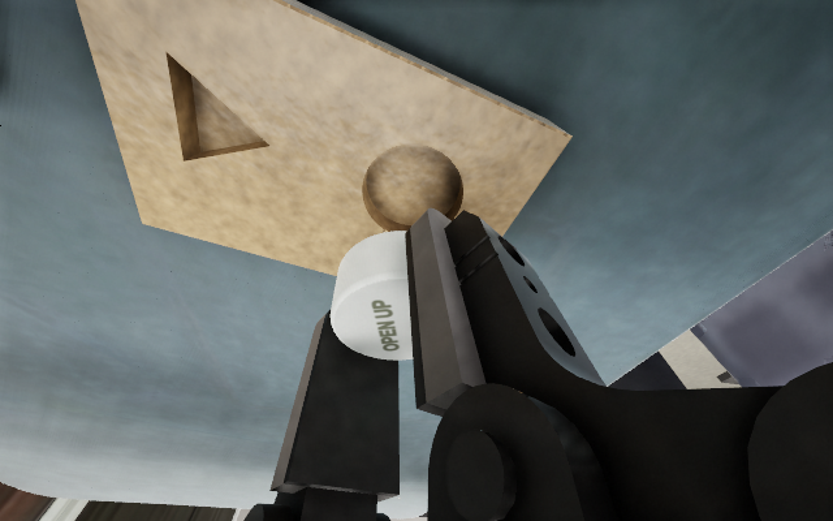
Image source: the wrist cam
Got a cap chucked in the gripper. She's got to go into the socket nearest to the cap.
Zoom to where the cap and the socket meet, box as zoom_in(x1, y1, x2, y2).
zoom_in(210, 30, 550, 370)
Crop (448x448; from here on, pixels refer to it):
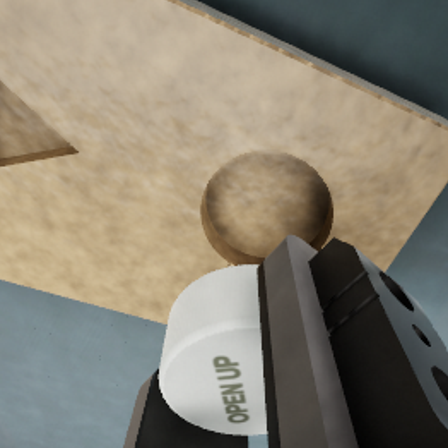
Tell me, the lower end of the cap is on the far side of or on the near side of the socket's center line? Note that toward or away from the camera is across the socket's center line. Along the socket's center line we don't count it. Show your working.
Leading end at (250,330), socket at (266,219)
Gap along the axis ≈ 32.3 mm
Pushed straight in, it lands at (257,245)
Its miss has a component of 26.5 px to the far side
Scale that way ≈ 3.5 px/mm
Offset = 26.5 / 3.5 = 7.6 mm
=> far side
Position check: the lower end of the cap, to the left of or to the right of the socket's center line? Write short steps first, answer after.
Leading end at (250,330), socket at (266,219)
Gap along the axis ≈ 32.3 mm
Pushed straight in, it lands at (257,245)
Its miss has a component of 7.7 px left
Scale that way ≈ 3.89 px/mm
Offset = 7.7 / 3.89 = 2.0 mm
=> left
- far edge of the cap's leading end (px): (247,379)
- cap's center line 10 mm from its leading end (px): (251,370)
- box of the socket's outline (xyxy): [200, 150, 333, 273]
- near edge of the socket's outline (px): (272,150)
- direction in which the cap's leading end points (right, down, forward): [-0.07, -0.65, 0.76]
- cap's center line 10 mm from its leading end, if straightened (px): (247,370)
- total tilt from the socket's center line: 5 degrees
